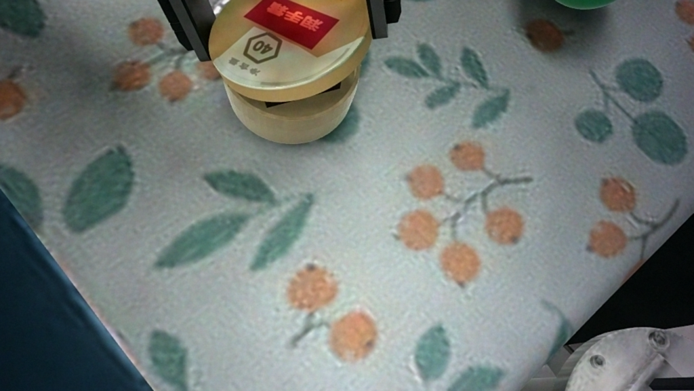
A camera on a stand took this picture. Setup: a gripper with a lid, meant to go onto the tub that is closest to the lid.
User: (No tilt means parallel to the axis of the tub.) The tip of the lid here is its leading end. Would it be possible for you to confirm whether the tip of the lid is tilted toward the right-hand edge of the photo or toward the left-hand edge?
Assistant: It is tilted toward the right-hand edge.
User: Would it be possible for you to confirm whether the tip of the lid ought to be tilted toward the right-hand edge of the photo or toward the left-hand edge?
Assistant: It ought to be tilted toward the left-hand edge.
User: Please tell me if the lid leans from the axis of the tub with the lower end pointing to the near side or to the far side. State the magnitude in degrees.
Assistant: 10° to the near side
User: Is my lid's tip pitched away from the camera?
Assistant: No.
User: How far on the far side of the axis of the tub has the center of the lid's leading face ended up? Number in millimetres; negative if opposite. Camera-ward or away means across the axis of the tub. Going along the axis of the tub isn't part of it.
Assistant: +0.6
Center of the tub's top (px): (291, 58)
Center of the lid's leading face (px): (293, 40)
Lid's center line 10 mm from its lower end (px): (287, 23)
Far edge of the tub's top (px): (293, 2)
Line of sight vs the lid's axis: 50°
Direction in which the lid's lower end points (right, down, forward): [0.18, 0.50, 0.85]
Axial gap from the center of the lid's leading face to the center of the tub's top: 13.2 mm
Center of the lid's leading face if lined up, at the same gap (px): (292, 41)
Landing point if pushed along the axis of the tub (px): (293, 57)
